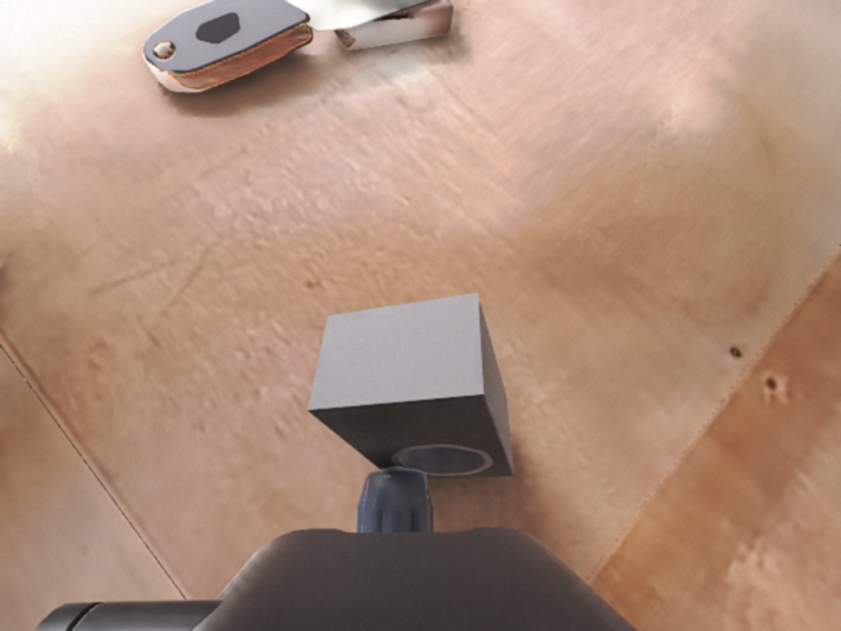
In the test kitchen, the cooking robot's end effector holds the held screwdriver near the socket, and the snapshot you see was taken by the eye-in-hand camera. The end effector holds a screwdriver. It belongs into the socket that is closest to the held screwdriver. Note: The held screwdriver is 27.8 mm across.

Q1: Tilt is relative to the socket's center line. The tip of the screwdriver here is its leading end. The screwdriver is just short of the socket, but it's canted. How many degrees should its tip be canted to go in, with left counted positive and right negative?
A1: -2.5°
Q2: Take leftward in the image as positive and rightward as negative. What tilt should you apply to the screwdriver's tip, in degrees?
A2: -2.5°
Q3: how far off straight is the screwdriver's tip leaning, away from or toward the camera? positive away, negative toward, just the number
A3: -15.8°
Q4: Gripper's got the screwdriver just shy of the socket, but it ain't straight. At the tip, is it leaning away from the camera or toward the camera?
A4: Toward
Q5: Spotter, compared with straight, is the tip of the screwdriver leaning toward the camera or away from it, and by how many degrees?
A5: Toward the camera, 15.8°
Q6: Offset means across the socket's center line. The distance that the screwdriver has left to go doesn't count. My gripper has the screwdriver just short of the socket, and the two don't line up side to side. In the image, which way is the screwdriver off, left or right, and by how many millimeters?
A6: Left, 17.3 mm
